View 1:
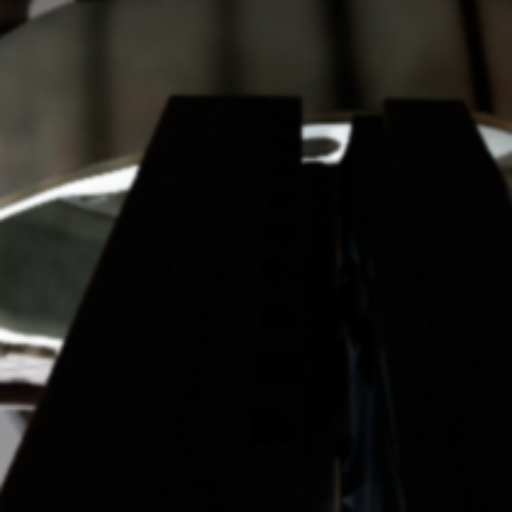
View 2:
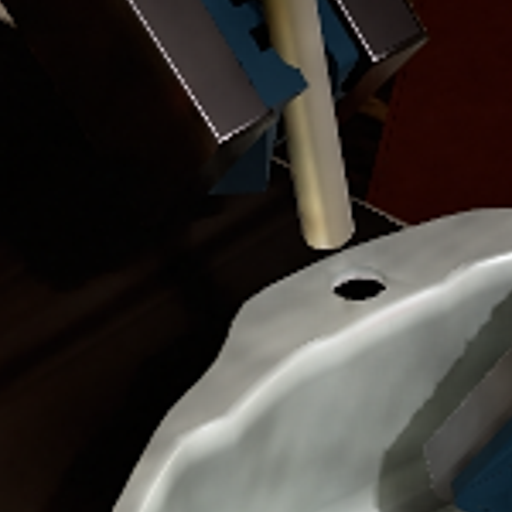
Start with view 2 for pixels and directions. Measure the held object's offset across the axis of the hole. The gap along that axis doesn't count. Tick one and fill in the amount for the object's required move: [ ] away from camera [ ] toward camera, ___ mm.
Toward camera, 3 mm
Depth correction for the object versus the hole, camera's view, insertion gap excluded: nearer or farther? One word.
nearer
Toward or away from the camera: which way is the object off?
Away from the camera
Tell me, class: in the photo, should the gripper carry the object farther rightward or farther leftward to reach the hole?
It should carry it farther rightward.
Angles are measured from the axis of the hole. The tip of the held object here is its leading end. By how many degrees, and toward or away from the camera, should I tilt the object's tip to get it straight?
3 degrees, toward the camera.
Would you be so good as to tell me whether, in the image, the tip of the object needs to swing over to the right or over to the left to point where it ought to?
It needs to swing 4° over to the left.
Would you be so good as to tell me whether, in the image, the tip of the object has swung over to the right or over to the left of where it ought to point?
It has swung 4° over to the right.
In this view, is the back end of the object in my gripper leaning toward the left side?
Yes
